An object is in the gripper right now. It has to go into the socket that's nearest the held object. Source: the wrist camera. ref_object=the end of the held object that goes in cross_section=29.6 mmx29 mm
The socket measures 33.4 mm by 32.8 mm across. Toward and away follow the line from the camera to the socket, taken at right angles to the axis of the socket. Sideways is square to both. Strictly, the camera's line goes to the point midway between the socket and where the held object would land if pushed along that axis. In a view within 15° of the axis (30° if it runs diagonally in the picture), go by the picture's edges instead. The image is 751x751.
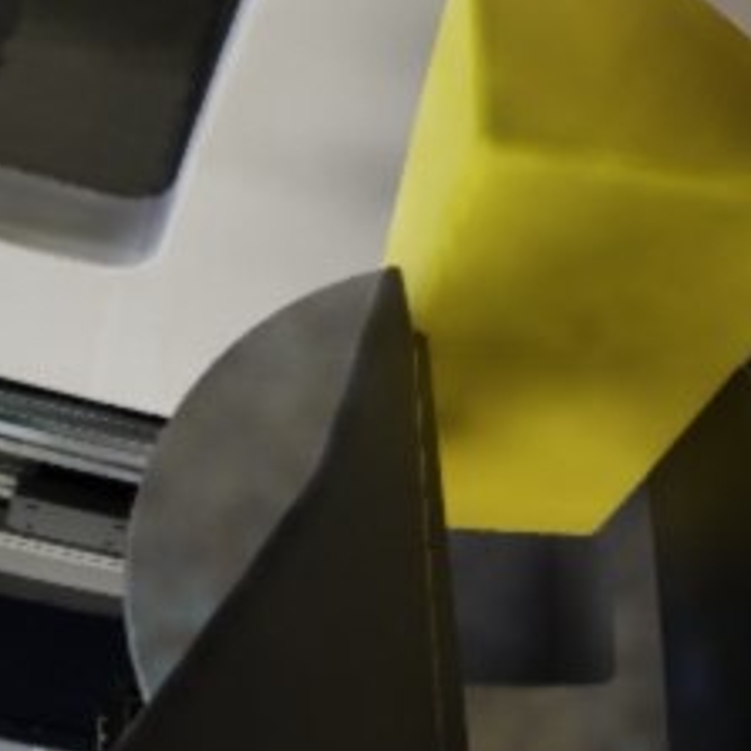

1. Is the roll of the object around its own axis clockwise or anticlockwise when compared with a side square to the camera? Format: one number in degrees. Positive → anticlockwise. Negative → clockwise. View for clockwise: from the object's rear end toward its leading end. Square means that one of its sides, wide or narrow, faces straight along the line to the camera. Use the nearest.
+24

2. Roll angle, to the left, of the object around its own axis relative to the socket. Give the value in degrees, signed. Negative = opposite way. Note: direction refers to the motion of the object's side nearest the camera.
0

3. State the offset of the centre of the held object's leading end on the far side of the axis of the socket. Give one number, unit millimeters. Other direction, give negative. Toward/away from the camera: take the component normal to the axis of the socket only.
+10.5

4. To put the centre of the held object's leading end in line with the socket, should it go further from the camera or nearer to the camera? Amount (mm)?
Nearer, 10.5 mm

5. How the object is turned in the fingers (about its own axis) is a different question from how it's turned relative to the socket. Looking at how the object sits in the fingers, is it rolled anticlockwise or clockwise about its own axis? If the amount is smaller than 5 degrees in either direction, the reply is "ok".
ok

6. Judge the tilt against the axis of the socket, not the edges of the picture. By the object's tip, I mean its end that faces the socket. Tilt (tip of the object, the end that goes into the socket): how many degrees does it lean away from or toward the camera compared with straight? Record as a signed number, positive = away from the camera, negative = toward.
-7°

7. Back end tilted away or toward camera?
away

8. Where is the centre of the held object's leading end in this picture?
(477, 425)

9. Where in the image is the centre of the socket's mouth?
(493, 566)

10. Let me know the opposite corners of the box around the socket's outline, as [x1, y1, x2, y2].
[362, 446, 616, 684]

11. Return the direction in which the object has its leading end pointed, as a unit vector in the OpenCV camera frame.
[-0.19, 0.66, 0.72]

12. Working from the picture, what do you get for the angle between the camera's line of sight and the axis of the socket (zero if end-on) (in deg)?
17 degrees

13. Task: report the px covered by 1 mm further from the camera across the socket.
7.0

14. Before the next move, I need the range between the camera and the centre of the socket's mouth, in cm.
12.2 cm

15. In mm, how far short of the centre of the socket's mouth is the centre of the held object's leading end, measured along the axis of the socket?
14.3 mm

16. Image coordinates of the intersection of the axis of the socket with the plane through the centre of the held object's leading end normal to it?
(516, 540)

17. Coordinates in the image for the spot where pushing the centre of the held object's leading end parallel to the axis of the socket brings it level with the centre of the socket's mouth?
(459, 462)
